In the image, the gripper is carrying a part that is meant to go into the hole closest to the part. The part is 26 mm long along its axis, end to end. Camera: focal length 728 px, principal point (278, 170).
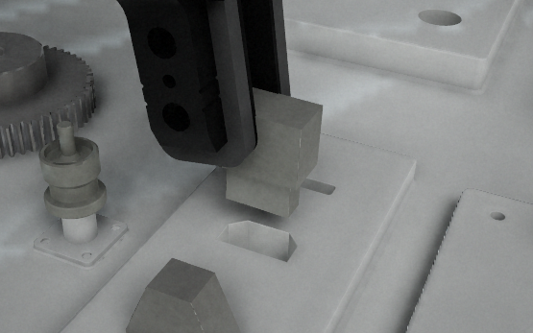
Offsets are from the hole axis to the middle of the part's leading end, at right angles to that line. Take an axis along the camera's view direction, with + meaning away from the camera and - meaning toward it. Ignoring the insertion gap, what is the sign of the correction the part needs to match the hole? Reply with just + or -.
-
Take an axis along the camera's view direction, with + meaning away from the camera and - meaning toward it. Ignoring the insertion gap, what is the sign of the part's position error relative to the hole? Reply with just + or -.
+
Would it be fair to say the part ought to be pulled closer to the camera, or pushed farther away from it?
pulled
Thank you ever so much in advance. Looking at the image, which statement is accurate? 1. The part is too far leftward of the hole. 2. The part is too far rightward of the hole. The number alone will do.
2
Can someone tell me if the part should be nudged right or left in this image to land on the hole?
It should be nudged left.
